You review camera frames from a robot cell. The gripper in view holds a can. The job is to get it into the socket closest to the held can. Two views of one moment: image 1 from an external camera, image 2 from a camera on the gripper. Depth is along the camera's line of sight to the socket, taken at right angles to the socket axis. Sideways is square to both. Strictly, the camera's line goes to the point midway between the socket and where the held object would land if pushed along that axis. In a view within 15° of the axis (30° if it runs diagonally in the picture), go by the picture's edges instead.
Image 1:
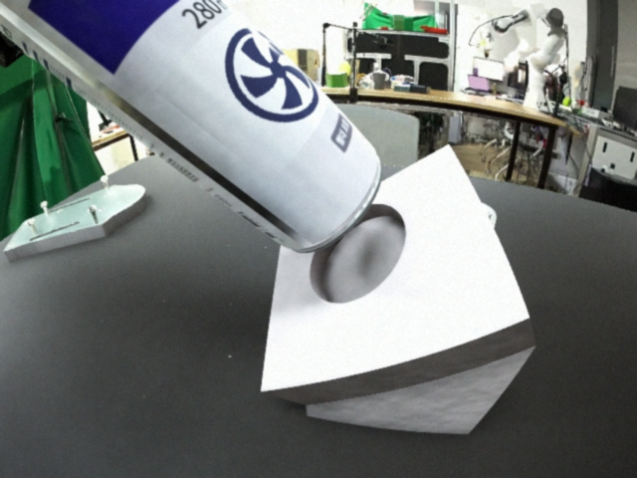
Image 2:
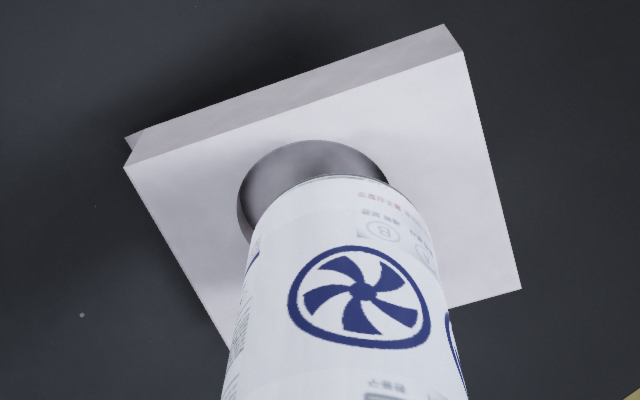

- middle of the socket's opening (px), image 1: [353, 250]
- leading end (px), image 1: [329, 198]
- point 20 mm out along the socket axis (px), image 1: [330, 228]
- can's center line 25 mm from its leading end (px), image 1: [291, 163]
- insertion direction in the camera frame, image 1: [0.64, 0.54, 0.55]
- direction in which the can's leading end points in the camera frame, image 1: [0.66, 0.52, 0.54]
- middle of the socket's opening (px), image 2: [315, 211]
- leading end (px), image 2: [340, 247]
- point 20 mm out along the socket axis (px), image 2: [315, 240]
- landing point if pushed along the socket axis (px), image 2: [337, 197]
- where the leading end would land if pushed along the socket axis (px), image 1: [369, 238]
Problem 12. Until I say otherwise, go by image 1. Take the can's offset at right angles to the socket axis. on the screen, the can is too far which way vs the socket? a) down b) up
b
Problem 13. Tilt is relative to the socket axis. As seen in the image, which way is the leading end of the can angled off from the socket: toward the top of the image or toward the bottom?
top
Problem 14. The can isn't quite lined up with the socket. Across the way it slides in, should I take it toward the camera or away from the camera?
away
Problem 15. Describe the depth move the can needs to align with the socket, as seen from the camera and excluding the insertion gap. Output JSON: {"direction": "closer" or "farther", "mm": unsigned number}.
{"direction": "farther", "mm": 2}
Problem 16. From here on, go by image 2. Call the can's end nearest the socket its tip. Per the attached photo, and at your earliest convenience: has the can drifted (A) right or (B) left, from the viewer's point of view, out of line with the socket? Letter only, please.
A
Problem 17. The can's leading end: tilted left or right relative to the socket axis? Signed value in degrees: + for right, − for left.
+2
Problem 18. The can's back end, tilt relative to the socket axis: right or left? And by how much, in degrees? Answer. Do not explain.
2 degrees left
